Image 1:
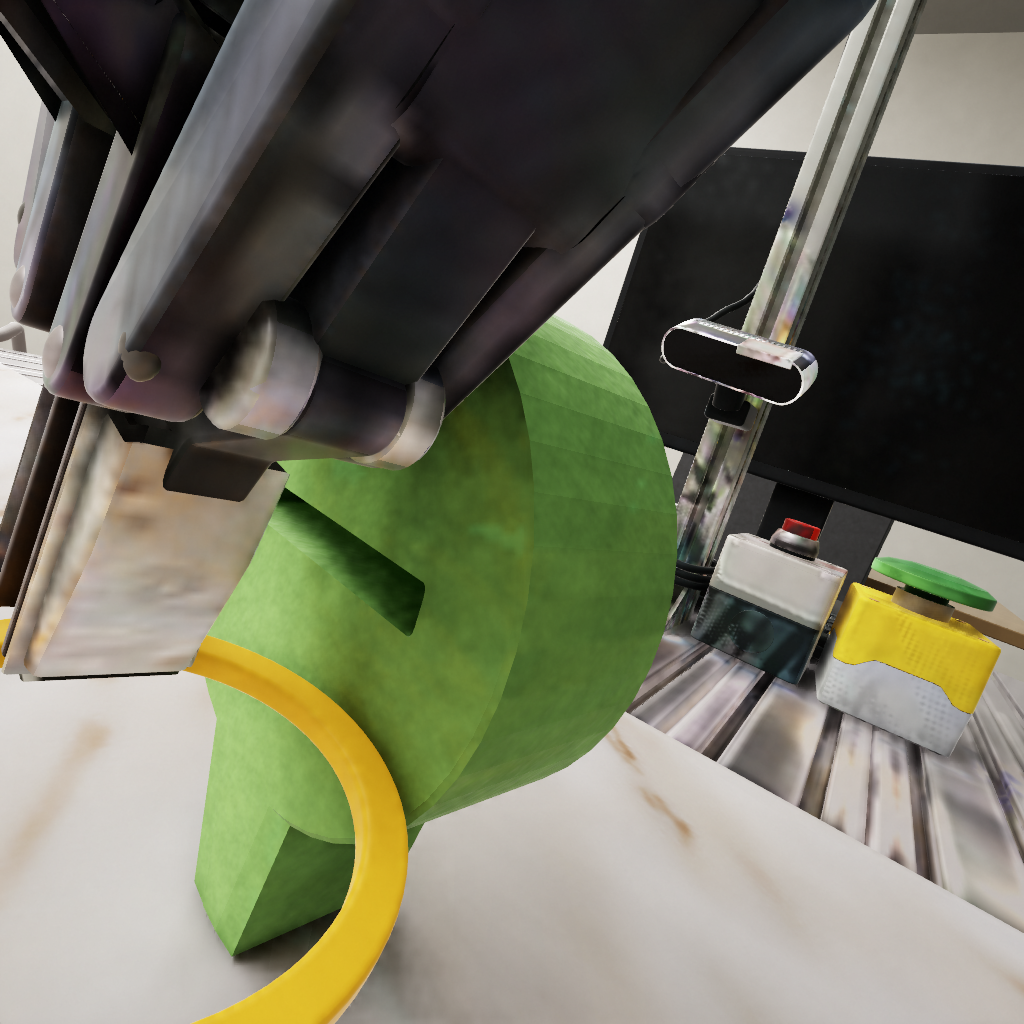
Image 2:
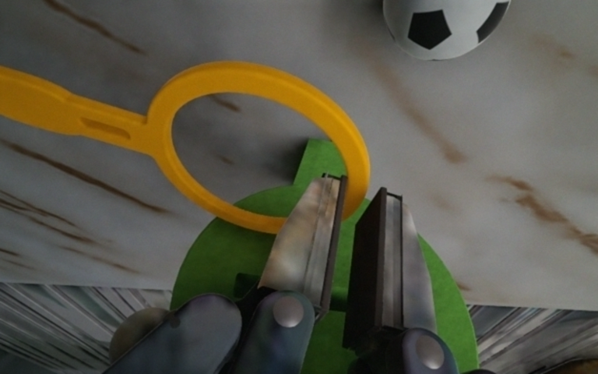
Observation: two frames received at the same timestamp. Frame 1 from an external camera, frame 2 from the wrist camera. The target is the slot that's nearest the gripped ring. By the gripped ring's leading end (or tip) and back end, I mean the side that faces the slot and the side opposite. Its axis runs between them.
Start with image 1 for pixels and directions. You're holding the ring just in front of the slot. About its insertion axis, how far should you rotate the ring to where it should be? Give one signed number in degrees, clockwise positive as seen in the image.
-8.3°
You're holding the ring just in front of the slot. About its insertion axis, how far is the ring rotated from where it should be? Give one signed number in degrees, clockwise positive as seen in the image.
+8.3°
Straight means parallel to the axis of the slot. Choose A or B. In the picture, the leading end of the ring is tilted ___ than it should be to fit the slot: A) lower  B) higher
A
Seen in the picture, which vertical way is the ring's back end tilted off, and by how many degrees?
Up, 4.1°
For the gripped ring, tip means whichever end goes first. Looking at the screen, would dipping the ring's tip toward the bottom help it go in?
No
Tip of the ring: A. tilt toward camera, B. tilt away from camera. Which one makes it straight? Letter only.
A
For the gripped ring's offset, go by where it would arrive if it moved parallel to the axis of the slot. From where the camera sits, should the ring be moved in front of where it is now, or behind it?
behind
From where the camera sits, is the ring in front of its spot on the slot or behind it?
in front
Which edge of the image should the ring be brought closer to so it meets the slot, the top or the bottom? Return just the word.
top
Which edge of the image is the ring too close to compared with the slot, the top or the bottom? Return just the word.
bottom
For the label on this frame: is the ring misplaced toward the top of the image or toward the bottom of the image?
Bottom
